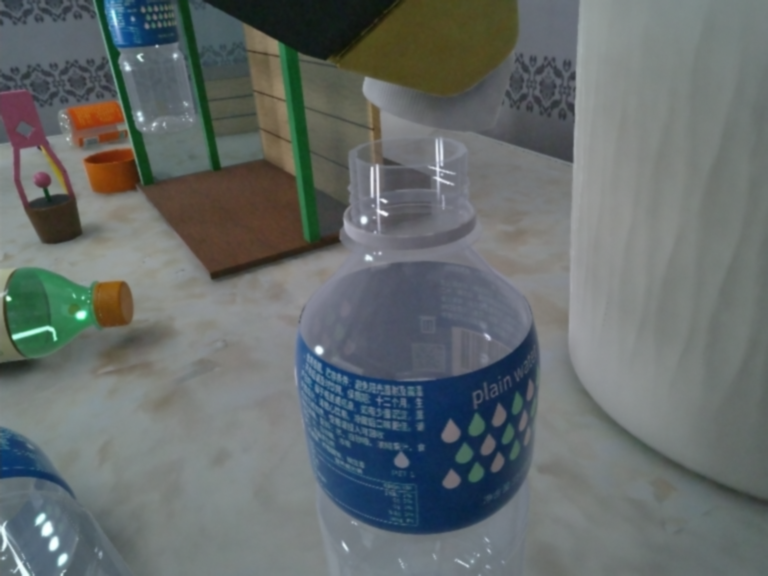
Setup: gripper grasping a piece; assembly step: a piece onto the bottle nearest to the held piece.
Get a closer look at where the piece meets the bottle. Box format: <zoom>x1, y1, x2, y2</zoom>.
<zoom>290, 0, 540, 250</zoom>
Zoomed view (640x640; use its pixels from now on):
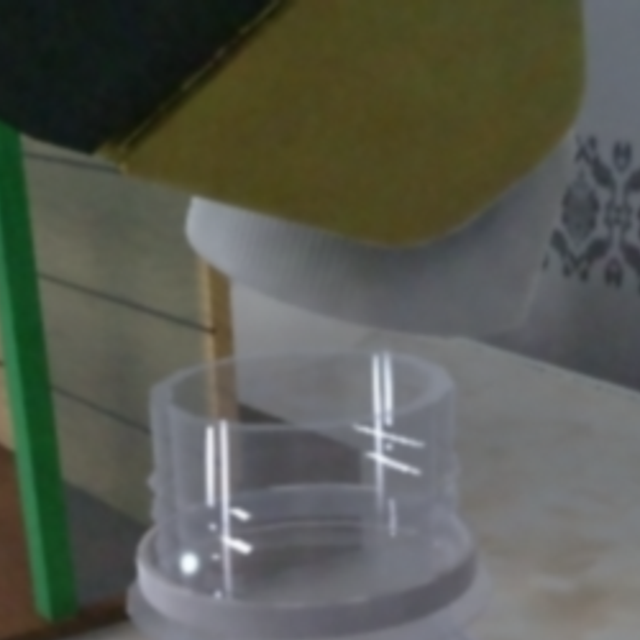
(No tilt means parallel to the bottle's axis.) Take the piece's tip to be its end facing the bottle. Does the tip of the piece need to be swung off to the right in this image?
Yes.
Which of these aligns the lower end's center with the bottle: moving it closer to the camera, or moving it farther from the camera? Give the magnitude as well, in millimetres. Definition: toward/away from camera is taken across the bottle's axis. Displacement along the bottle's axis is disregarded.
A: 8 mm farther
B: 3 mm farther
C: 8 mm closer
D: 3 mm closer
C
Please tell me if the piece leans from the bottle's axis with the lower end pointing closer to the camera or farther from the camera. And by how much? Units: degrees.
6° farther
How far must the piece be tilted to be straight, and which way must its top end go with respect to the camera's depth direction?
6 degrees, top end away from the camera
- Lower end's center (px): (358, 267)
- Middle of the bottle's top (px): (299, 385)
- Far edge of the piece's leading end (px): (358, 219)
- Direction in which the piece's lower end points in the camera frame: [-0.20, 0.80, 0.56]
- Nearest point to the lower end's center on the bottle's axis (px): (295, 290)
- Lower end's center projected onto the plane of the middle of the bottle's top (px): (360, 358)
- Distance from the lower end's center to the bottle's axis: 10 mm
